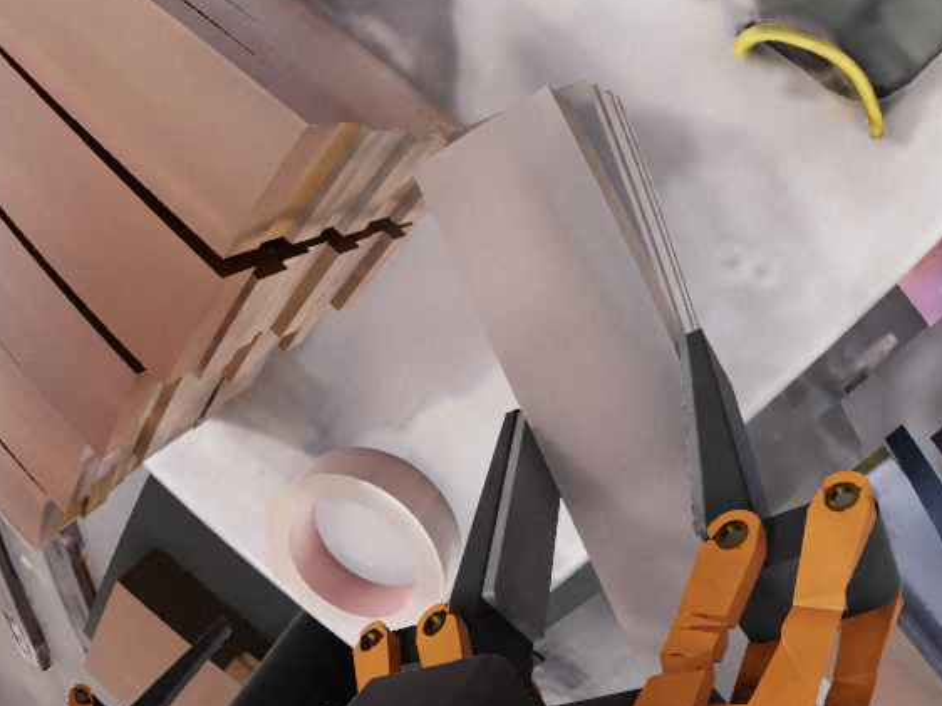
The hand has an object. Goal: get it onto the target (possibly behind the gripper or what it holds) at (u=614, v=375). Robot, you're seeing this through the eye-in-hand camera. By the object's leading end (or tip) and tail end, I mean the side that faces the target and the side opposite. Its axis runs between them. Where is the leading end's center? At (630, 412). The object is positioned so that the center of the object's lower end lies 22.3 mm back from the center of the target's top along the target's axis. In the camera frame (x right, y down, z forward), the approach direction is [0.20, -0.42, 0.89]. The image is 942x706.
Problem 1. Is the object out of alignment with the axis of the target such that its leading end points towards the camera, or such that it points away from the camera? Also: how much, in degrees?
away, 7°
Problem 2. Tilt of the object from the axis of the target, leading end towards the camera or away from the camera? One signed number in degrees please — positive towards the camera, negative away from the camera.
-7
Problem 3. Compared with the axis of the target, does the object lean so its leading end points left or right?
right
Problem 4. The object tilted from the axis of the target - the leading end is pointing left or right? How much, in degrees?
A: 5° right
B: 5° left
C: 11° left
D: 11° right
D
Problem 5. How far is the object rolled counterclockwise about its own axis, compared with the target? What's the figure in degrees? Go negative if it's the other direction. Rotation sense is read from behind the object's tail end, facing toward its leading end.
8
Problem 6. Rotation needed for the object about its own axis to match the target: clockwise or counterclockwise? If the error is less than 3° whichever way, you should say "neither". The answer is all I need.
clockwise
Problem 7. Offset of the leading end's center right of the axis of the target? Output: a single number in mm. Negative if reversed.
7.5
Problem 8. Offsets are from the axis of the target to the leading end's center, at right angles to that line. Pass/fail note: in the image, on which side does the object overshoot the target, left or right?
Right
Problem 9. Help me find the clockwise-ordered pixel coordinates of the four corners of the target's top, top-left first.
(443, 135), (585, 77), (751, 583), (630, 608)
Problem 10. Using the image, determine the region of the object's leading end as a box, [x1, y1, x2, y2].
[441, 99, 808, 686]
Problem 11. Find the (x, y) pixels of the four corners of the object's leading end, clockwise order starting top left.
(441, 176), (568, 99), (808, 651), (674, 686)
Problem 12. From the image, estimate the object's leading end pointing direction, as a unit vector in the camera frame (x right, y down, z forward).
[0.35, -0.25, 0.90]
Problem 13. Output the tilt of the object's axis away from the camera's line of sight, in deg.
18°
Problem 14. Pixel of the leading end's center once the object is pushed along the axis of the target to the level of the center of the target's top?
(636, 385)
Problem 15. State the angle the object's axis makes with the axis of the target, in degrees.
13°
